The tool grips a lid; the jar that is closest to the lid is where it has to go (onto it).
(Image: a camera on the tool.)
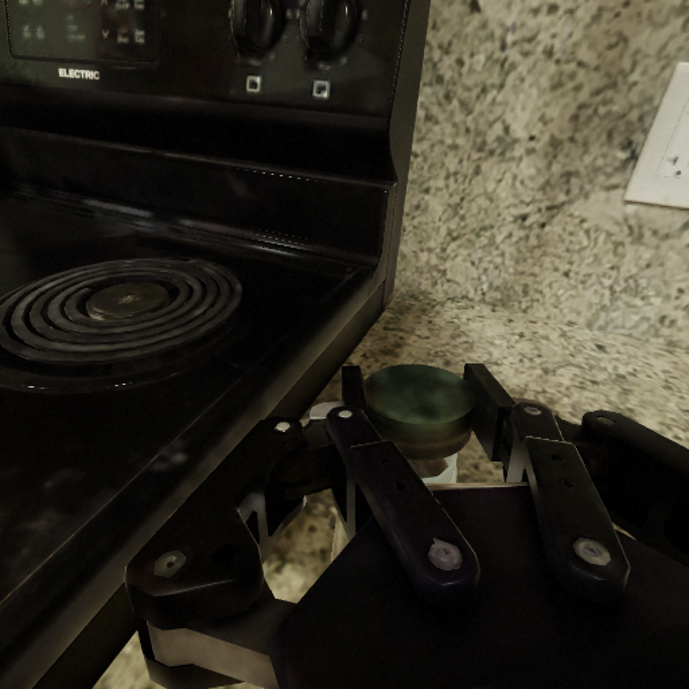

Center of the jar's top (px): (409, 443)
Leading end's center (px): (414, 423)
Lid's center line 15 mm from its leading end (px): (416, 391)
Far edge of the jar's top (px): (416, 412)
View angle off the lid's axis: 55°
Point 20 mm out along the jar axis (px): (417, 406)
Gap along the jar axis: 9 mm
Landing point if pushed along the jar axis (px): (410, 439)
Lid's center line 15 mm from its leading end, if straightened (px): (419, 394)

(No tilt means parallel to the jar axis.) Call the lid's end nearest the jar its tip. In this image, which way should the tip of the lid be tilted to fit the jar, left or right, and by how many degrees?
Left, 6 degrees

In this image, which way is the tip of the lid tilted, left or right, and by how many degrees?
Right, 6 degrees

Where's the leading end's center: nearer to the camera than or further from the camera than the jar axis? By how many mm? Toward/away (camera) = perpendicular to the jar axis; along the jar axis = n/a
Further, 2 mm

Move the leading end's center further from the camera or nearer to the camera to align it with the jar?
Nearer

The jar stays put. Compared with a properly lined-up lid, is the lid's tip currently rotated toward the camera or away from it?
The tip is rotated 8° toward the camera.

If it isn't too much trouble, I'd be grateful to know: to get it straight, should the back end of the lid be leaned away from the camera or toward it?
Toward
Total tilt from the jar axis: 10°
